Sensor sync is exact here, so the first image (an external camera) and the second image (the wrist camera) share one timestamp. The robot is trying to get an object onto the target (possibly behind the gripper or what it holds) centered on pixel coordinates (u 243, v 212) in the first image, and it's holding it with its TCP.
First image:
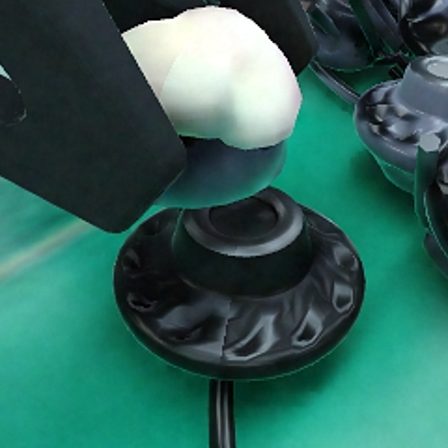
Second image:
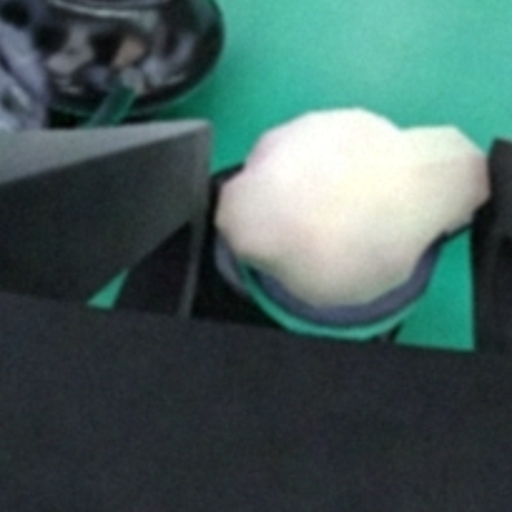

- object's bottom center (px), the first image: (190, 150)
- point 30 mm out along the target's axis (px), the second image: (288, 141)
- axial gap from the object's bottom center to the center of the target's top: 1.34 cm
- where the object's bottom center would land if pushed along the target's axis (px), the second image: (328, 282)

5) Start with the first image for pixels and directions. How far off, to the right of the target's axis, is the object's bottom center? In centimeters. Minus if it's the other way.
-0.75

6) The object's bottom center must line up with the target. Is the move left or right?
right
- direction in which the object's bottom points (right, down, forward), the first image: [0.08, 0.88, 0.46]

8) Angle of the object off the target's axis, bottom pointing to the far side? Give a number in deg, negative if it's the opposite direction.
-1
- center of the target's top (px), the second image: (279, 247)
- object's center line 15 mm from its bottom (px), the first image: (186, 42)
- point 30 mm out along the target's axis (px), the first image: (250, 18)

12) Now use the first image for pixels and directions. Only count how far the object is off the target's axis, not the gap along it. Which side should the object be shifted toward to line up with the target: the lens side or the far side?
the far side
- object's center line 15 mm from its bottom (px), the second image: (349, 193)
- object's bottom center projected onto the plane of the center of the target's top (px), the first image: (191, 229)
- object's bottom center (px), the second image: (337, 244)
